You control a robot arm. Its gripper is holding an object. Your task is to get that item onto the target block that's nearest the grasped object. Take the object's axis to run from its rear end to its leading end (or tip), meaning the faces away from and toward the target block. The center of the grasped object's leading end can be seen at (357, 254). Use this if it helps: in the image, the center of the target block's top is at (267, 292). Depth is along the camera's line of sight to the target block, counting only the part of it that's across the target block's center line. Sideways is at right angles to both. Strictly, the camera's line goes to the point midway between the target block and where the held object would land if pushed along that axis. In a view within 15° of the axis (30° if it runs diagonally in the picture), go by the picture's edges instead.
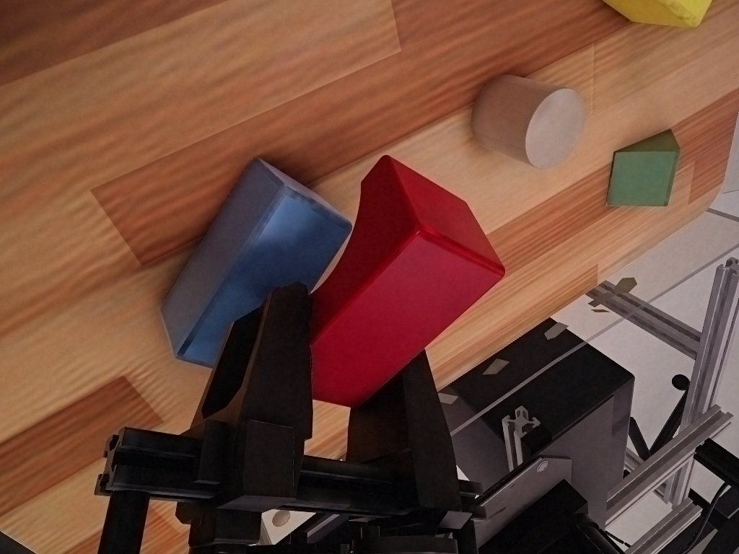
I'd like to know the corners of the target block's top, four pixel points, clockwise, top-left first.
(284, 184), (356, 228), (253, 382), (172, 360)
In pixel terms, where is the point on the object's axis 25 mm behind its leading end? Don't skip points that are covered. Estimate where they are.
(377, 321)
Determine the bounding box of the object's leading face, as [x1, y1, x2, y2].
[258, 149, 464, 331]
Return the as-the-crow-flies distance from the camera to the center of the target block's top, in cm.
15.0 cm
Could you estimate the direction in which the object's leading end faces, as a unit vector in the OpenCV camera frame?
[-0.22, -0.69, 0.69]
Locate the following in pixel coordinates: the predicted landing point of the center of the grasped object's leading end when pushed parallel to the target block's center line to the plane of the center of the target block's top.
(338, 237)
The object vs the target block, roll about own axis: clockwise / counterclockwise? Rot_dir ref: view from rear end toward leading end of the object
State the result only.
Counterclockwise
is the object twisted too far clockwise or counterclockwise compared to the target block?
counterclockwise
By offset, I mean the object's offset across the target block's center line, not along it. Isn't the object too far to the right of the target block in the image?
Yes
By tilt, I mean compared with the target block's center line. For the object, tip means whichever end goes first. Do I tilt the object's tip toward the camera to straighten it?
No.
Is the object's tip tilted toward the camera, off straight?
Yes.
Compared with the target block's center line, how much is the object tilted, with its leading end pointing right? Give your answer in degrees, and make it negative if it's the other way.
20
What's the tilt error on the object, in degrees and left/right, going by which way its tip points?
20° right
